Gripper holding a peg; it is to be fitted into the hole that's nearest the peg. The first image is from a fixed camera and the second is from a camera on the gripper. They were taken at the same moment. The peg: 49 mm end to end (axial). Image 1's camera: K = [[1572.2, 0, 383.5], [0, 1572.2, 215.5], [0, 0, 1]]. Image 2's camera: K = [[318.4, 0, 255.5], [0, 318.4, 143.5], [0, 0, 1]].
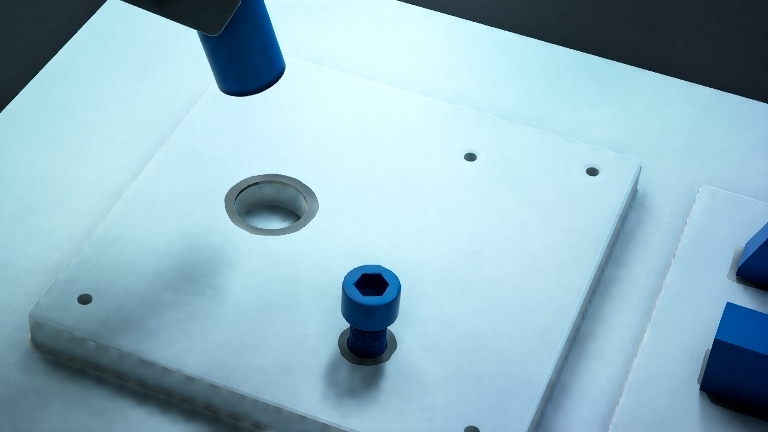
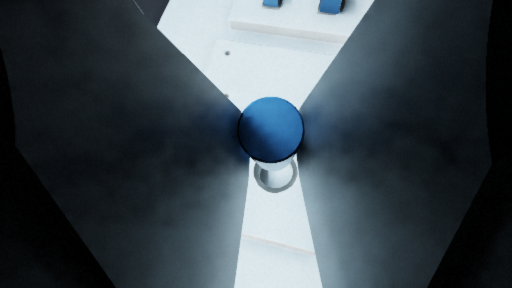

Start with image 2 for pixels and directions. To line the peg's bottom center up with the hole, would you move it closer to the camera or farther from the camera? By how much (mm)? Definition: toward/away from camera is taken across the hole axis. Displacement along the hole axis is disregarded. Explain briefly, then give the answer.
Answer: Image 2: bottom at [273, 150], hole at [275, 171]
Image 1: bottom at [251, 75], hole at [270, 204]
Let g be the gap along the axis, d the offset away from image 2's camera, and s the offset to the right in image 2
s ≈ 0.1 mm
In image 2 it looks 7.9 mm out along the axis: 0.32 g + 0.95 d = 7.9
In image 1 it looks 28.1 mm out along the axis: 0.74 g - 0.06 d - 0.67 s = 28.1
Solving: g = 37.7 mm, d = -4.4 mm
So: 4.4 mm farther

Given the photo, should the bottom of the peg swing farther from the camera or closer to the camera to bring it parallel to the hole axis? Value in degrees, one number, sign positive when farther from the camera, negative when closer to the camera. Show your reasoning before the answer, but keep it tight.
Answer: If it were straight, the peg would be seen about 23° from end-on
It's seen about 6° from end-on
Its top leans 23 - 6 = 17° closer to the camera, so its bottom points farther from the camera
So: -17

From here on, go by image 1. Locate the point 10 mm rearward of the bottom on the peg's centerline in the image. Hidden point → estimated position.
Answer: [238, 39]

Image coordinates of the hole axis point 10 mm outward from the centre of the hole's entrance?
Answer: [271, 172]

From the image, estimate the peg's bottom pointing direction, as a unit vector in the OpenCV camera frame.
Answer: [0.23, 0.73, 0.65]

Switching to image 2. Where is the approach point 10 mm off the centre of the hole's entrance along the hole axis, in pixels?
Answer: [274, 164]

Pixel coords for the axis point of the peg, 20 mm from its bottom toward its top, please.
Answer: [272, 144]

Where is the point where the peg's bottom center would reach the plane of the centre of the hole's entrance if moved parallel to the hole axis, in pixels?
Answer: [276, 180]

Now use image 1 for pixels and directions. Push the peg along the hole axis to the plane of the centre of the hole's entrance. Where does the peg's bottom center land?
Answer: [251, 202]
